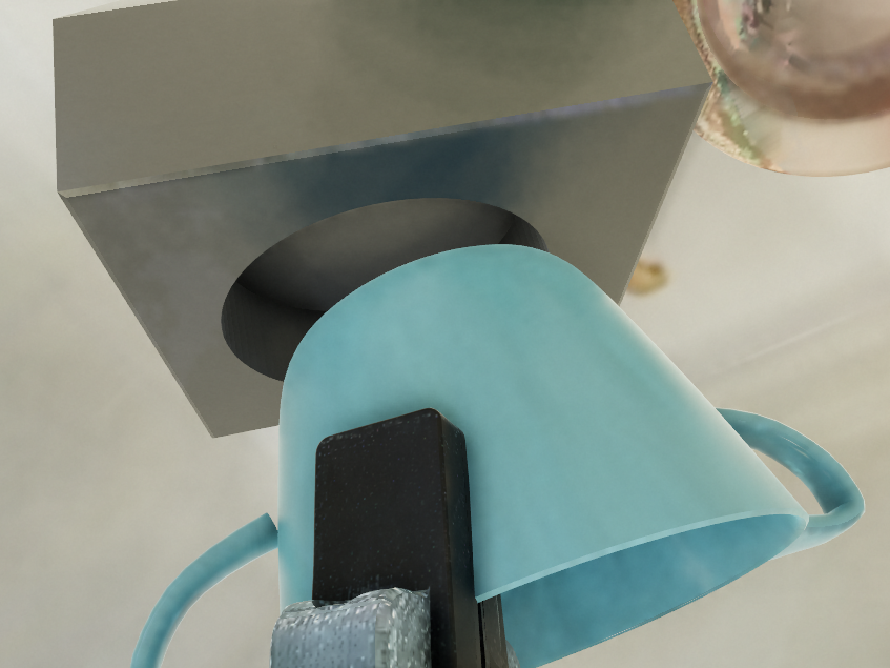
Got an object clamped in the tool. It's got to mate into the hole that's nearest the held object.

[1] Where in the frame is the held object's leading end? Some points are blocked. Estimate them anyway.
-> (432, 340)
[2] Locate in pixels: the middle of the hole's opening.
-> (389, 309)
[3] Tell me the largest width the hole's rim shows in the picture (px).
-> 336 px
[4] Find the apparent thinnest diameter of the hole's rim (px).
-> 179 px
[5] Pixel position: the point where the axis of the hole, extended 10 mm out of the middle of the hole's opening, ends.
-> (397, 344)
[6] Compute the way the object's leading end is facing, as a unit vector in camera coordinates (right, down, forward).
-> [-0.32, -0.85, 0.43]
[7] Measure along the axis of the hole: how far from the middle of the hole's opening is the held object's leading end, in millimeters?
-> 20.7 mm
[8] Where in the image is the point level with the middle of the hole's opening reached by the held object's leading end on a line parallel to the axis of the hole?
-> (413, 263)
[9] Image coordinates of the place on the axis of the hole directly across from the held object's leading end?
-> (406, 382)
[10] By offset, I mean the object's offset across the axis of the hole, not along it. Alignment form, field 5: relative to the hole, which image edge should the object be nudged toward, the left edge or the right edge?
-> Left edge
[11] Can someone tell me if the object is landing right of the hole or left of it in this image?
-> It's landing right of it.
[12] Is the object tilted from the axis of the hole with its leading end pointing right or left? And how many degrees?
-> Left, 7°
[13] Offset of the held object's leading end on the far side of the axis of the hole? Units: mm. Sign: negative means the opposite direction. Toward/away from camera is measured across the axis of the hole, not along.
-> -17.1
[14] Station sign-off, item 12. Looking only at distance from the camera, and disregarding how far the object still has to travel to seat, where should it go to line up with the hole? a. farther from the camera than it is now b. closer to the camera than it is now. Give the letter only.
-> a
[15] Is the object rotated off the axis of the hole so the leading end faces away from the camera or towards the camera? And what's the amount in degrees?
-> Away, 1°
